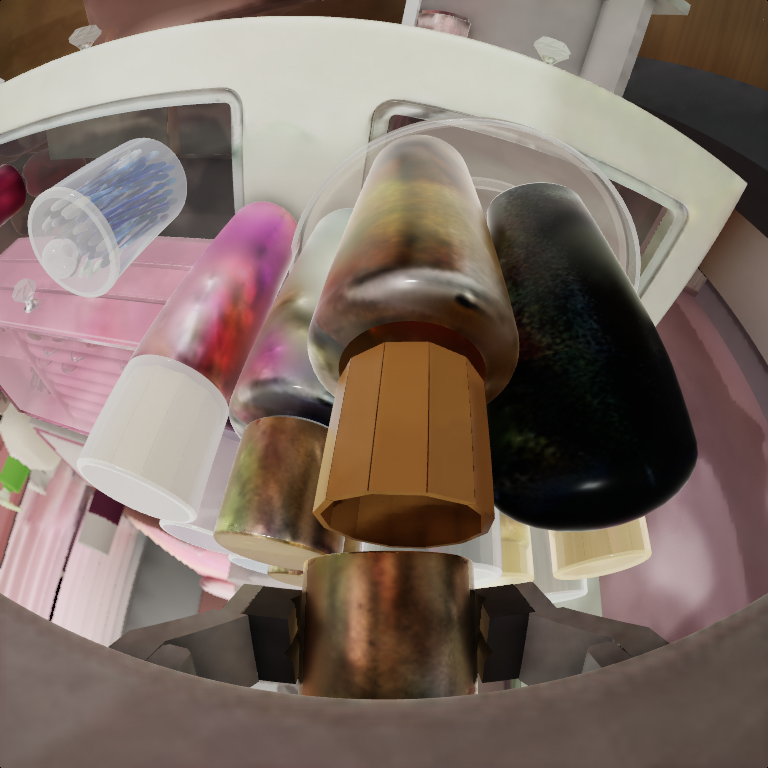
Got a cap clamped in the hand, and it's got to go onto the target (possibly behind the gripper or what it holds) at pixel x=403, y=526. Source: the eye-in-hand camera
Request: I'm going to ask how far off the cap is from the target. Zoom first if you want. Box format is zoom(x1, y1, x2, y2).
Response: zoom(190, 390, 550, 750)
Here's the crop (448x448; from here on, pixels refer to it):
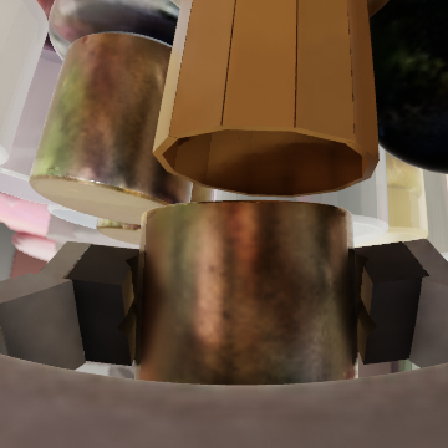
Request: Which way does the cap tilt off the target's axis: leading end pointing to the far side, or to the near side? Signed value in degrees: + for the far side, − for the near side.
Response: -1
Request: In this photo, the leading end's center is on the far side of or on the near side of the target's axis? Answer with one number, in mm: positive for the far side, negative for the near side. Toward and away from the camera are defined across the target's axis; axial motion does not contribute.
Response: 21.9
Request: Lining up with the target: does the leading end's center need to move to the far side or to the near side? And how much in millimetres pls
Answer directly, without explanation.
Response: near side, 21.9 mm
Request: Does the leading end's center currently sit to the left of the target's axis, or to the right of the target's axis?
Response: left
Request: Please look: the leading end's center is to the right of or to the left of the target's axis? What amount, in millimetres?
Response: left, 2.6 mm
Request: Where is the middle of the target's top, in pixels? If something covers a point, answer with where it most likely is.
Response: [265, 169]
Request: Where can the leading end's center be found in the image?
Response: [247, 222]
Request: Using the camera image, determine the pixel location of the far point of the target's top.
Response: [262, 197]
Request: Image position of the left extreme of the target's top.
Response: [154, 160]
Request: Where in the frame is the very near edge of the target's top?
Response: [270, 126]
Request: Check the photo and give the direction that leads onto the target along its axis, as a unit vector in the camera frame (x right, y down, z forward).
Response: [0.07, -0.77, 0.64]
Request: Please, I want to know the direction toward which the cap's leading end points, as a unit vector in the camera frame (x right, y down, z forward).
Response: [0.00, -0.78, 0.62]
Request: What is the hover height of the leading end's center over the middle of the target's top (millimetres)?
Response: 4.0 mm
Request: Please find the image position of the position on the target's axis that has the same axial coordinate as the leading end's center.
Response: [264, 194]
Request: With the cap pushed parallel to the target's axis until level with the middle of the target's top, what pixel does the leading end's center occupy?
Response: [248, 202]
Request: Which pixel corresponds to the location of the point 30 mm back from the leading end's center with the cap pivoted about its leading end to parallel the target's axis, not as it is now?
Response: [234, 374]
